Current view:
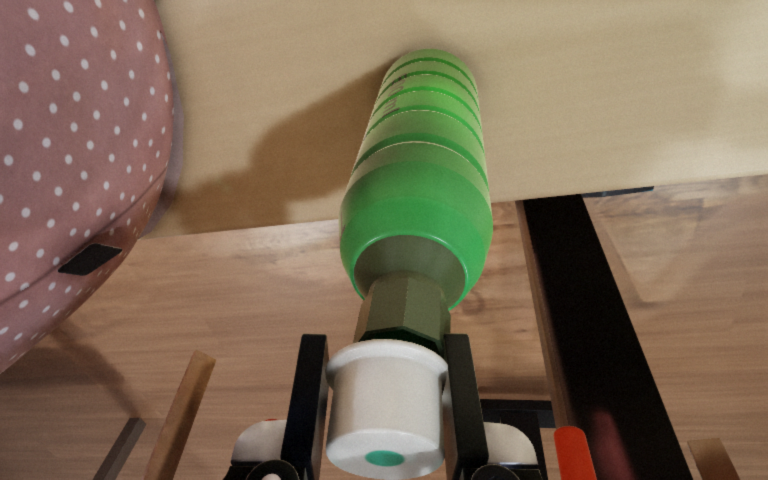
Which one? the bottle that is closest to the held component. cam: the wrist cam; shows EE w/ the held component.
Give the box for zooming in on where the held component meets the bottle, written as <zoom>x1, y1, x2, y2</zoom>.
<zoom>250, 230, 500, 480</zoom>
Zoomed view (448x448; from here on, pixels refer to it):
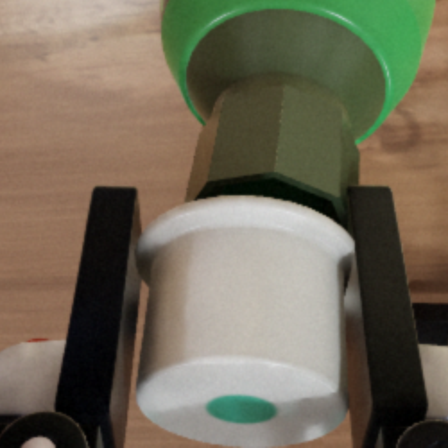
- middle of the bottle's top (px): (269, 229)
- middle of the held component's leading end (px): (248, 258)
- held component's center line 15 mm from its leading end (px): (243, 350)
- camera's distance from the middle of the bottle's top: 14.0 cm
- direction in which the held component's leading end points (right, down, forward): [0.05, -0.69, 0.72]
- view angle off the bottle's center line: 53 degrees
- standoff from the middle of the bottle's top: 5.6 mm
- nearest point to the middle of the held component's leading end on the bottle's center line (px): (266, 258)
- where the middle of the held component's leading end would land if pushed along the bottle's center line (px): (251, 229)
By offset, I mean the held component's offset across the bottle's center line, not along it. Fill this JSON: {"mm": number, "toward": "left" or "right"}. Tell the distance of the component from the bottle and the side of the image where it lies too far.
{"mm": 2.9, "toward": "left"}
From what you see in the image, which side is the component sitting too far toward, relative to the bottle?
The left
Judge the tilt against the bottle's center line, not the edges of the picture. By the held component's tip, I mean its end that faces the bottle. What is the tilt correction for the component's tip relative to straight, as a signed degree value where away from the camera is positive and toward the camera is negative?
+5°
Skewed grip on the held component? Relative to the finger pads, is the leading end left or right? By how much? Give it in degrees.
2 degrees right
